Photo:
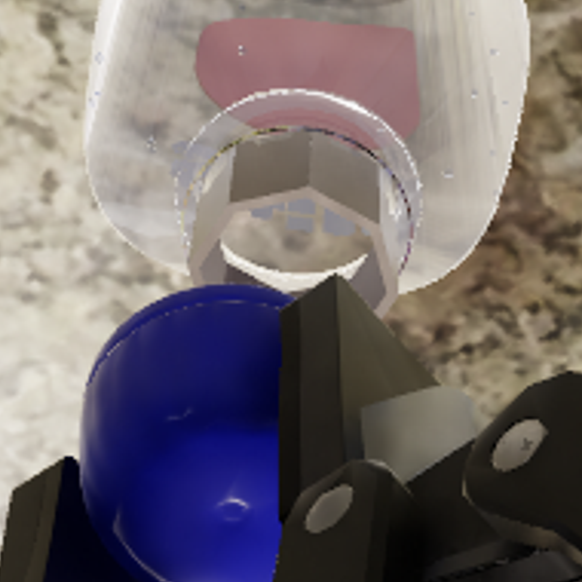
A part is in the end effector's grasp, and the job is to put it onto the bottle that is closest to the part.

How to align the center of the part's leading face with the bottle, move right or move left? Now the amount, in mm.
7 mm right

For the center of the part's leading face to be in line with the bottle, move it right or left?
right

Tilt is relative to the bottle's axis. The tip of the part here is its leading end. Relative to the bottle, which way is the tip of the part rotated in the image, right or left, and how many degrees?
Left, 6 degrees

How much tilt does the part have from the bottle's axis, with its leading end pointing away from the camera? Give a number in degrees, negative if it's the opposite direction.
-4

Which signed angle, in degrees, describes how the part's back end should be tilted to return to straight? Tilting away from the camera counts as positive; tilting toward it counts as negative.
-4°
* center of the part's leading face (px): (224, 390)
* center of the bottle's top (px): (293, 281)
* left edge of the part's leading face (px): (85, 389)
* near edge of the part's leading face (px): (234, 276)
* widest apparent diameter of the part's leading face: 276 px
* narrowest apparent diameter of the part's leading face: 220 px
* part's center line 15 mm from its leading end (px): (229, 480)
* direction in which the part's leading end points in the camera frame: [-0.10, -0.45, 0.89]
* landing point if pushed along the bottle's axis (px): (237, 276)
